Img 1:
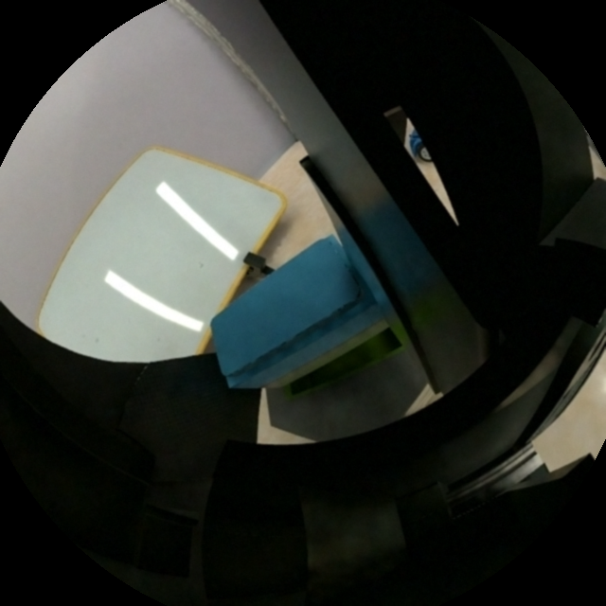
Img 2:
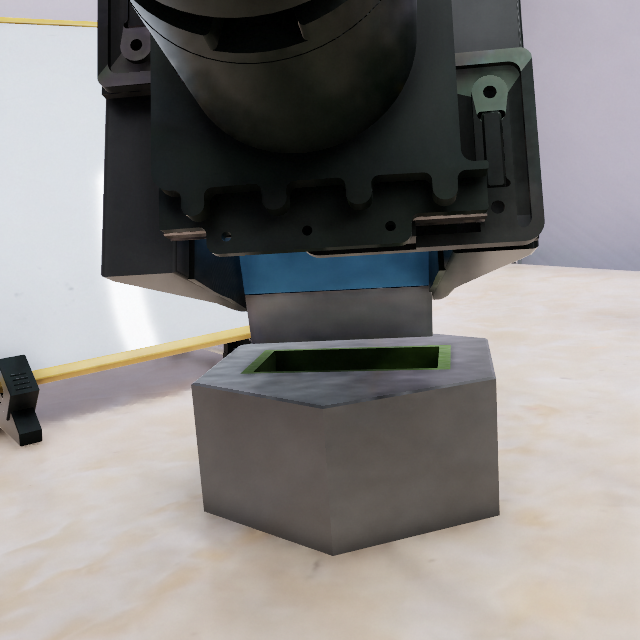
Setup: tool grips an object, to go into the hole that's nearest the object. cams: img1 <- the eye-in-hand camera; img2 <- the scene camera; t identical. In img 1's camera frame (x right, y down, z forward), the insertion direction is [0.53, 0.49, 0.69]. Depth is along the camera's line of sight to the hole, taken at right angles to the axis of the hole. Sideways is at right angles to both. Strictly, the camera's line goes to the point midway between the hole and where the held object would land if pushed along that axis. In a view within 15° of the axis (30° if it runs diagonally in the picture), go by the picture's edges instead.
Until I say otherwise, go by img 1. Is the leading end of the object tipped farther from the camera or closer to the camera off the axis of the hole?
Farther
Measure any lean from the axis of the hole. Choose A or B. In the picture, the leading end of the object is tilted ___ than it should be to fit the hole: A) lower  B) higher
B
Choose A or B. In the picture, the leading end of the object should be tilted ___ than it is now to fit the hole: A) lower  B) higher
A
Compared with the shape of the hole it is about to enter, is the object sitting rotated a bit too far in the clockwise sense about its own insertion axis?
No
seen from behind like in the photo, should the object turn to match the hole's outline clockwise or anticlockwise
clockwise
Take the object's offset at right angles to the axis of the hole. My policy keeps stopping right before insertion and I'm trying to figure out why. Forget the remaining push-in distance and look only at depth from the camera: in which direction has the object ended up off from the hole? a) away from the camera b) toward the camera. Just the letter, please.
a
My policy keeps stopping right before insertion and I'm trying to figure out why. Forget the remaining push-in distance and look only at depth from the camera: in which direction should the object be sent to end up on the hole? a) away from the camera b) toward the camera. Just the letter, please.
b
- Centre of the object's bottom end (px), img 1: (318, 332)
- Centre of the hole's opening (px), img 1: (335, 347)
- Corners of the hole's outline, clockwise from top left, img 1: (283, 346), (377, 296), (403, 345), (292, 395)
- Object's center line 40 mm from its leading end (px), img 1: (275, 312)
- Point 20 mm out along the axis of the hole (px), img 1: (318, 332)
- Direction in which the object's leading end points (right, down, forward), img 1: [0.44, 0.29, 0.85]
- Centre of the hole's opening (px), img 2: (349, 358)
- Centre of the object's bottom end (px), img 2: (343, 320)
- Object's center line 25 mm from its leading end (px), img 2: (338, 257)
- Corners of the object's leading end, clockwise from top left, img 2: (264, 306), (428, 298), (433, 336), (251, 344)
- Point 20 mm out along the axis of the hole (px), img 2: (346, 304)
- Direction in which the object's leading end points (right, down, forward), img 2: [0.09, 0.90, 0.43]
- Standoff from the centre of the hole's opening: 13.4 mm
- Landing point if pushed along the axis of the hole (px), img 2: (345, 356)
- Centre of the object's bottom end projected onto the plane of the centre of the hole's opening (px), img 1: (330, 342)
